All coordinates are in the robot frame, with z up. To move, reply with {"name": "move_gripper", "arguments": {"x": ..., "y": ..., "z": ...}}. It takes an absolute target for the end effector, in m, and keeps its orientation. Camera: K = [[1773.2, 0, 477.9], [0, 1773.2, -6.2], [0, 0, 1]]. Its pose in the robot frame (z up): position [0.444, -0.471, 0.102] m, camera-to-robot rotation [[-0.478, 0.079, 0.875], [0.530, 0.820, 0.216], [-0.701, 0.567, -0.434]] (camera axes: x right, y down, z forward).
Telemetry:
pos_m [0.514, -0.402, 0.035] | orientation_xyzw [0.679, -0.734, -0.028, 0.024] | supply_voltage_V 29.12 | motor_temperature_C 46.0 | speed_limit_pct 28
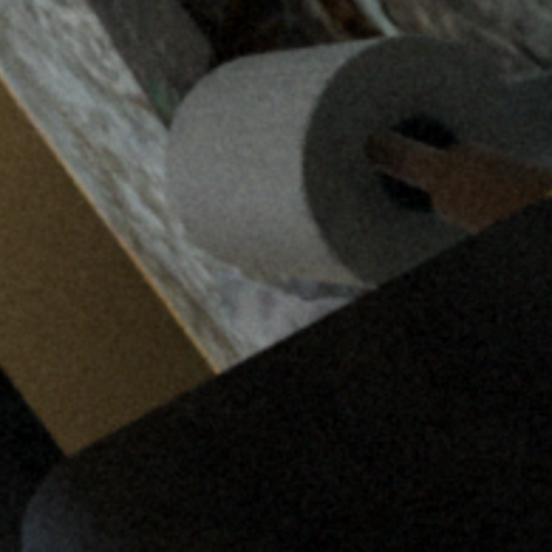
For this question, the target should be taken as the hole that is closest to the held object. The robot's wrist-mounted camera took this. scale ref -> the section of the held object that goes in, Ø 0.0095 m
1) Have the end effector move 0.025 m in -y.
{"name": "move_gripper", "arguments": {"x": 0.514, "y": -0.427, "z": 0.035}}

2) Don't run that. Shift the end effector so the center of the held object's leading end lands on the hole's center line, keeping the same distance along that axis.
{"name": "move_gripper", "arguments": {"x": 0.514, "y": -0.394, "z": 0.030}}
